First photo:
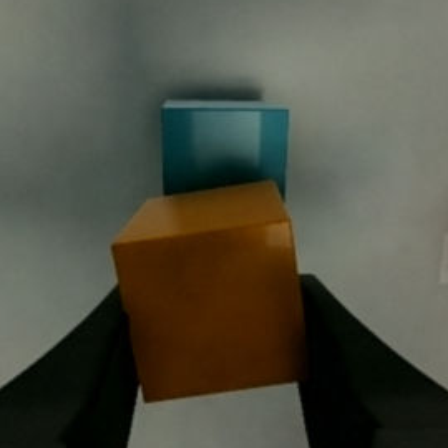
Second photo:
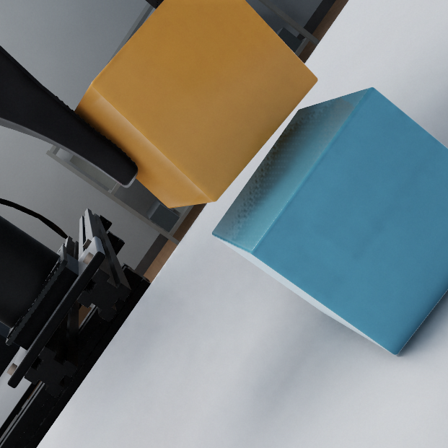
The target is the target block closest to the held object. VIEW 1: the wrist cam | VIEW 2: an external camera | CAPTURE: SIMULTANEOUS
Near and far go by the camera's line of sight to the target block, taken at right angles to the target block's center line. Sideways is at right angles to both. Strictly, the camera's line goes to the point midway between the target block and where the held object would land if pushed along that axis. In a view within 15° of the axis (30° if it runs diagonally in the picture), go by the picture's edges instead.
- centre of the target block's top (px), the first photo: (225, 171)
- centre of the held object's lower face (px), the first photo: (220, 248)
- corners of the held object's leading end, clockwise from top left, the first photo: (146, 197), (274, 179), (290, 298), (169, 315)
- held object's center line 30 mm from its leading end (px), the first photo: (215, 294)
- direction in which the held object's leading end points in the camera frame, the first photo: [-0.01, -0.17, 0.98]
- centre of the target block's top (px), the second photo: (277, 170)
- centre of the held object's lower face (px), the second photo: (236, 151)
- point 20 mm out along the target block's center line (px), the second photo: (209, 120)
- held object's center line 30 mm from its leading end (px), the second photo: (156, 72)
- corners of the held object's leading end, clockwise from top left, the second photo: (252, 112), (321, 78), (216, 203), (168, 209)
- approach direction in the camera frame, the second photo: [0.82, 0.55, 0.16]
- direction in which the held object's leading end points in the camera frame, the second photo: [0.74, 0.65, 0.20]
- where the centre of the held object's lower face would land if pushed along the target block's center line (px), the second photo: (253, 164)
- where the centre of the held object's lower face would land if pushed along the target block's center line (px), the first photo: (218, 241)
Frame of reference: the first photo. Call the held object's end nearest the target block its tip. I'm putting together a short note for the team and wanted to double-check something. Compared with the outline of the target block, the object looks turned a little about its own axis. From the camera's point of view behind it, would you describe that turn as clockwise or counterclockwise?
Counterclockwise
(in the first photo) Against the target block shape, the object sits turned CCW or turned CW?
CCW
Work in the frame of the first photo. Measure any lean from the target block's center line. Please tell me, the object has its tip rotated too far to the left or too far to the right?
Too far to the right.
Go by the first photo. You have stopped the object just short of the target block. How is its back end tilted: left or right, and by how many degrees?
Left, 7°
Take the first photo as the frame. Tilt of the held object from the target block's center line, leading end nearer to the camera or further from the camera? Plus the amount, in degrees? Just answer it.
further, 4°
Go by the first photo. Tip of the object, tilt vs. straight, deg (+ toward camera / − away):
-4°
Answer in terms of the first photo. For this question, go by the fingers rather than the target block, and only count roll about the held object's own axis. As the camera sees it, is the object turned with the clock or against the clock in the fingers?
against
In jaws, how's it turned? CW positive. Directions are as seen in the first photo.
-10°
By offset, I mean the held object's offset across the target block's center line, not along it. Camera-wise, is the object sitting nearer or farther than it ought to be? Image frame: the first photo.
farther
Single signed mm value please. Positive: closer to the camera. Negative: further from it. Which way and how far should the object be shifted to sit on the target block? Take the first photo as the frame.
22.3
